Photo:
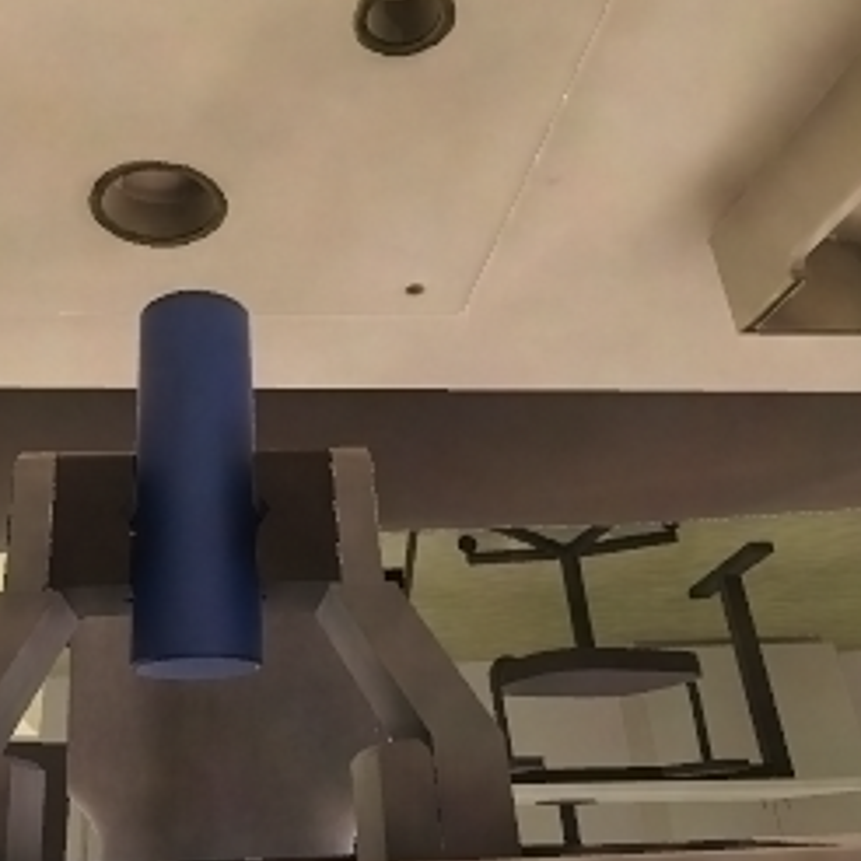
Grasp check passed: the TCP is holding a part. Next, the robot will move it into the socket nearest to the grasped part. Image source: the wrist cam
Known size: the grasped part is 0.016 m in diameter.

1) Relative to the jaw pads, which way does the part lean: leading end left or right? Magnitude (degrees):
0.0 deg

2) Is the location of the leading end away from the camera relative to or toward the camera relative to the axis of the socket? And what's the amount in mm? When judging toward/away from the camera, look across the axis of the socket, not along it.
toward, 1.9 mm

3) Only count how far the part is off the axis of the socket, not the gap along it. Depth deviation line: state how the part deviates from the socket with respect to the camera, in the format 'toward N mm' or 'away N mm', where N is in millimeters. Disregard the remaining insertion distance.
toward 1.9 mm

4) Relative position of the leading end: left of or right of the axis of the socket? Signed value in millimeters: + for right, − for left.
5.9

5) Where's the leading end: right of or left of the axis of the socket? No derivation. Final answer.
right

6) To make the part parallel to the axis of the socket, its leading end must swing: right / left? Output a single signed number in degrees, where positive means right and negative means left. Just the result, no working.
1.4

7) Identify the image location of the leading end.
(194, 317)

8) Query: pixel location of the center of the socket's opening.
(158, 207)

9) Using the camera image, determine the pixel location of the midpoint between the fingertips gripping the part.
(195, 456)

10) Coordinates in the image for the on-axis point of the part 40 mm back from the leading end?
(197, 594)

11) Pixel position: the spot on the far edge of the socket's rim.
(158, 240)

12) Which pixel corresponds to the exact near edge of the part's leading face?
(196, 287)

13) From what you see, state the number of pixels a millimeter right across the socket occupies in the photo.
6.4

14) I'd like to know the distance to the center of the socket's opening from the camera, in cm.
14.5 cm

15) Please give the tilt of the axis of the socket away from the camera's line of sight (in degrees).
52.4 deg

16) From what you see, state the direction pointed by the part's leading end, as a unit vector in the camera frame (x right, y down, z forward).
[-0.04, -0.88, 0.47]

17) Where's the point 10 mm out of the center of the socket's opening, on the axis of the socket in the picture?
(156, 260)

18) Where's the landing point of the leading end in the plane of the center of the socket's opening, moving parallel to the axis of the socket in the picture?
(196, 201)

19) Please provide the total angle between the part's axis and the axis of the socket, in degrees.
1.4 deg
